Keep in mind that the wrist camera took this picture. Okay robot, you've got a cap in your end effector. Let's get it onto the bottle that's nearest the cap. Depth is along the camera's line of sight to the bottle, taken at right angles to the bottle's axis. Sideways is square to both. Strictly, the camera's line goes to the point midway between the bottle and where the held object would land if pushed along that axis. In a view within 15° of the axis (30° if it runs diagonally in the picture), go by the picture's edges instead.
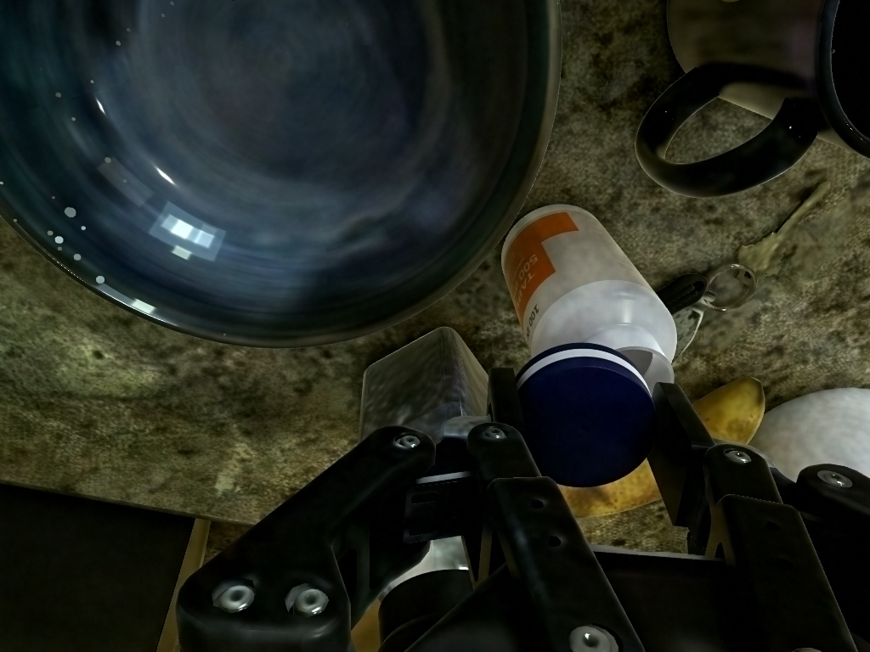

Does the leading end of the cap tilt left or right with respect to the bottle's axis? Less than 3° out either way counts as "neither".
right
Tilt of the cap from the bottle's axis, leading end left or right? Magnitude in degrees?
right, 4°
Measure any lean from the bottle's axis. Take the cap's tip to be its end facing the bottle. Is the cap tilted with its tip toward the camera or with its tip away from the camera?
It's tilted 11° with its tip away from the camera.
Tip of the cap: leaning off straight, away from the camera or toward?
Away
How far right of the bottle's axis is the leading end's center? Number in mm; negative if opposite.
-14.9
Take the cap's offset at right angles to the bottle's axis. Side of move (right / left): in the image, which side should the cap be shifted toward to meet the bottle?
Right
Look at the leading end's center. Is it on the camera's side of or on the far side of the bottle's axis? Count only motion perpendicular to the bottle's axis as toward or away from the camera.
camera's side
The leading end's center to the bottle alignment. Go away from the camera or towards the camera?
away
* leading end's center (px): (577, 404)
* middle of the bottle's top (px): (624, 387)
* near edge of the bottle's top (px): (608, 351)
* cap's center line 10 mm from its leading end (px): (581, 423)
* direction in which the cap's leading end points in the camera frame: [0.10, -0.40, 0.91]
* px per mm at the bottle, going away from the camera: 2.4
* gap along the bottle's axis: 15.7 mm
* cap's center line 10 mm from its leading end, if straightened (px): (586, 427)
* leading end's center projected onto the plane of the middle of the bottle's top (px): (564, 372)
